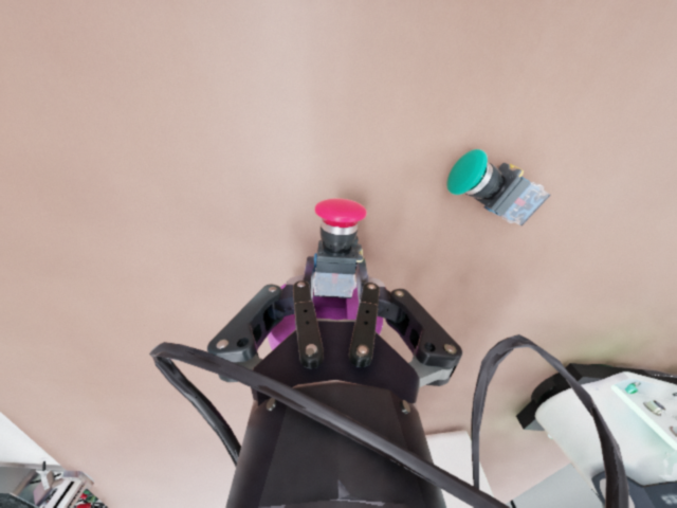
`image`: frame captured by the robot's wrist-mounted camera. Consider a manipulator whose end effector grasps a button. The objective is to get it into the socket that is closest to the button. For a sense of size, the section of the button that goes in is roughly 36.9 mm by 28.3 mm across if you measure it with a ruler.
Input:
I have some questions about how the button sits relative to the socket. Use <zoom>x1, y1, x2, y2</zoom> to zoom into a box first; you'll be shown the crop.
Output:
<zoom>230, 130, 430, 330</zoom>
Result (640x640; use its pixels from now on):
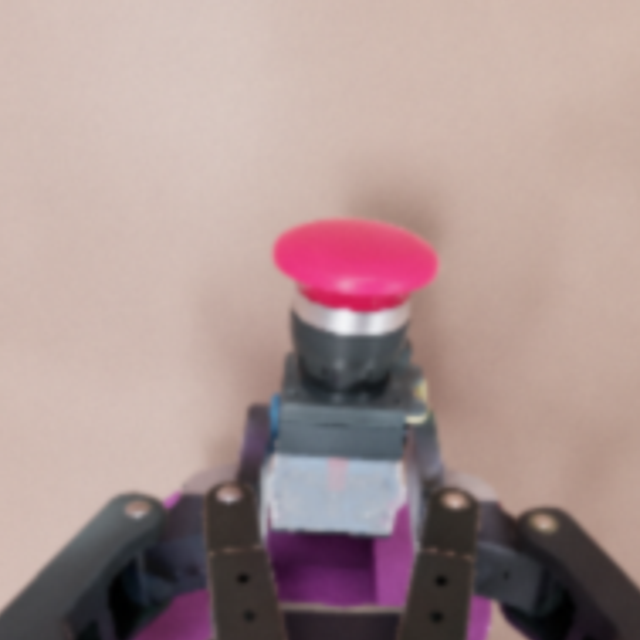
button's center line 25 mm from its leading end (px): (337, 432)
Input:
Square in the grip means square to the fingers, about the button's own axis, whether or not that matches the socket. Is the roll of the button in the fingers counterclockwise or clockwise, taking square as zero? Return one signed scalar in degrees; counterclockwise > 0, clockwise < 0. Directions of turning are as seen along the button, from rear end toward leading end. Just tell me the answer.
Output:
1
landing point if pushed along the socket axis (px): (325, 547)
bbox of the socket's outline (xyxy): [232, 527, 378, 613]
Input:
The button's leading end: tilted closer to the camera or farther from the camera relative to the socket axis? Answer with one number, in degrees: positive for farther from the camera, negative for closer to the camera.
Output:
0
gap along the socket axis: 15.7 mm
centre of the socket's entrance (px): (308, 568)
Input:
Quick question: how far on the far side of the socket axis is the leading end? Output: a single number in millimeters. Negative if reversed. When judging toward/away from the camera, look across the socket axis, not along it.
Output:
9.5
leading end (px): (330, 505)
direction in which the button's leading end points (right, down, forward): [-0.09, 0.86, 0.51]
